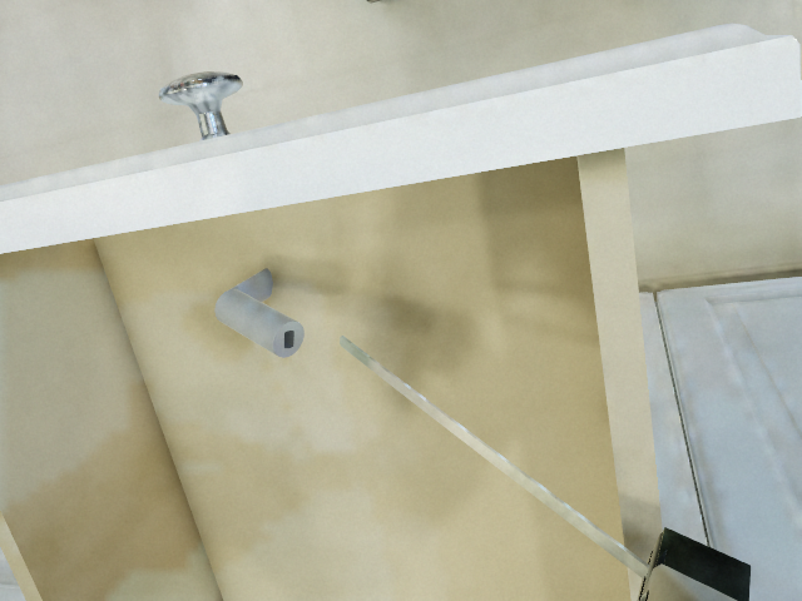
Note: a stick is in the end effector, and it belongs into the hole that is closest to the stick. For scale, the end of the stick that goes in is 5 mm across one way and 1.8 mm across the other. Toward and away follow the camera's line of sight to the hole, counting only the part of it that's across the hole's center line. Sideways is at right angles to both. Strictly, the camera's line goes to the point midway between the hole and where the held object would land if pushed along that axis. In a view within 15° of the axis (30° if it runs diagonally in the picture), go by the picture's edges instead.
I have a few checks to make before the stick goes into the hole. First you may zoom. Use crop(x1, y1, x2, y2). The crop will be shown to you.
crop(250, 250, 410, 410)
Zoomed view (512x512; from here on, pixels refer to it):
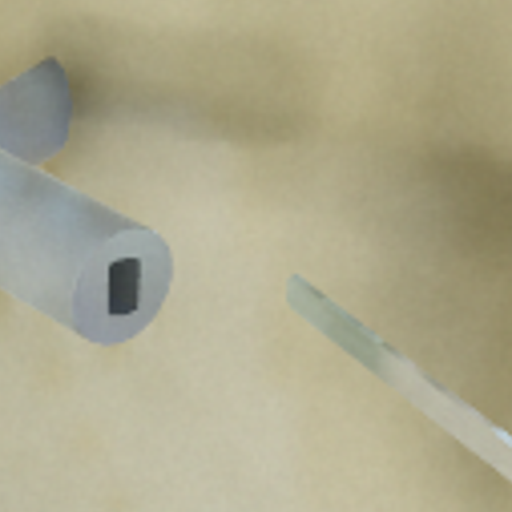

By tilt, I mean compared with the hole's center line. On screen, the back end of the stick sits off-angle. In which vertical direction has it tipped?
Down

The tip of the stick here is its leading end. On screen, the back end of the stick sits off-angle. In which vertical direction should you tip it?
Up

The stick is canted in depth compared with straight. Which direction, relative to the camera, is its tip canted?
Away from the camera

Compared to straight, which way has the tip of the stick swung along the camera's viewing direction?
Away from the camera

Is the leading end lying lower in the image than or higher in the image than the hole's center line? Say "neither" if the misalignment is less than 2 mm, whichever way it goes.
Higher

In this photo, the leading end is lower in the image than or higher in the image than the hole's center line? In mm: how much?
Higher, 9.7 mm

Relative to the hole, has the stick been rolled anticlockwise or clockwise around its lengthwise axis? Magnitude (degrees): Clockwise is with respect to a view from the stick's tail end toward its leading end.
Unclear from this view: probably between 2° clockwise and 33° anticlockwise. A closer look or another angle would help.

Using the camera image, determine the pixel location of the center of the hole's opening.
(123, 286)

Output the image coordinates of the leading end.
(290, 288)

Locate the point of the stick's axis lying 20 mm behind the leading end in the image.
(395, 368)

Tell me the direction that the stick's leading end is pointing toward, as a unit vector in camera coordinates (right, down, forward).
[-0.66, -0.41, 0.63]

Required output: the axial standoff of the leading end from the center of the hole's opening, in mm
26.3 mm

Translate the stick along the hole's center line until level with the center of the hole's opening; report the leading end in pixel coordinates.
(150, 215)

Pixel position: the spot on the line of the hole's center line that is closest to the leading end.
(261, 364)
